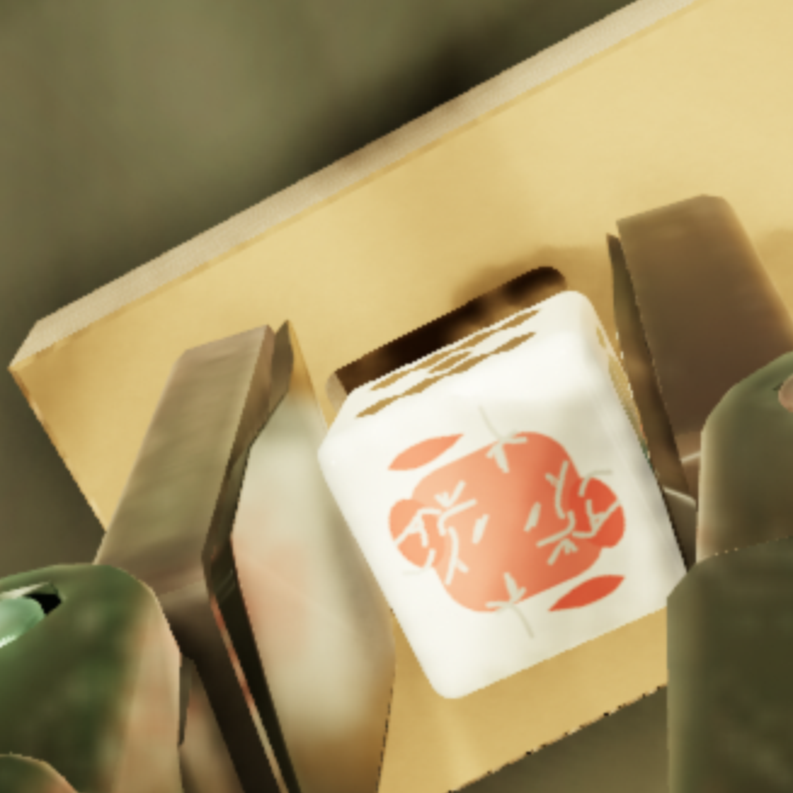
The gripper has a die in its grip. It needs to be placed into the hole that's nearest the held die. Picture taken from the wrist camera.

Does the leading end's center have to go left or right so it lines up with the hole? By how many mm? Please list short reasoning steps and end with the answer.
Leading end at [518, 456], hole at [496, 432]
Gap along the axis ≈ 15.0 mm
Pushed straight in, it lands at [504, 395]
Its miss has a component of 7.8 px right
Scale that way ≈ 15.19 px/mm
Offset = 7.8 / 15.19 = 0.5 mm
Final answer: Left, 0.5 mm
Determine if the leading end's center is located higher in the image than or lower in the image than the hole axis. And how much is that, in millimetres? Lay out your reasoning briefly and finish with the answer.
Leading end at [518, 456], hole at [496, 432]
Gap along the axis ≈ 15.0 mm
Pushed straight in, it lands at [504, 395]
Its miss has a component of 37.5 px up in the image
Scale that way ≈ 14.73 px/mm
Offset = 37.5 / 14.73 = 2.5 mm
Final answer: Higher, 2.5 mm
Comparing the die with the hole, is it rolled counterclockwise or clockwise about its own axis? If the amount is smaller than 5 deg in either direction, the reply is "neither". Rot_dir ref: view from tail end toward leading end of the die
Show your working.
Across its leading end, its midline runs from [399, 512] to [639, 400]
Matched to the hole, that would run from [401, 515] to [638, 397]
So it's rolled about 1° clockwise
Final answer: neither
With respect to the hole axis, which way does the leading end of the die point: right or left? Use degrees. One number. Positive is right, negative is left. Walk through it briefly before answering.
Leading end at [518, 456]
10 mm back along its center line: [514, 496]
If it were straight, that would be at [529, 505]
The difference has a component of 15.3 px left
At about 18.02 px/mm, that's 15.3 / 18.02 = 0.8 mm
Its tail end leans asin(0.8 / 10) = 5° that way, so its leading end points right
Final answer: 5
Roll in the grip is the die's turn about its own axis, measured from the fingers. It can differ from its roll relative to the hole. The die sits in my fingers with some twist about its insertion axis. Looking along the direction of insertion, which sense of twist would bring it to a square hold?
Clockwise
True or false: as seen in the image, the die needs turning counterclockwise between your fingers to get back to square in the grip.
False
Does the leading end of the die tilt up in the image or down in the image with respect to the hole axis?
Down
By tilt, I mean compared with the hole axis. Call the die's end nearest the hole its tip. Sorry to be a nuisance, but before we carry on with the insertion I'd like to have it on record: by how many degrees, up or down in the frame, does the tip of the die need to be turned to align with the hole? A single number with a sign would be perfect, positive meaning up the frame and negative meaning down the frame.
+3°
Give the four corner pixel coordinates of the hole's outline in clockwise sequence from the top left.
[317, 379], [553, 256], [672, 485], [442, 602]
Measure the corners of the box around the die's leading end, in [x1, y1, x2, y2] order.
[339, 277, 697, 629]
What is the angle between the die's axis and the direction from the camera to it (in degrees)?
13 deg
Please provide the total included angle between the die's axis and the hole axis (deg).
6 deg
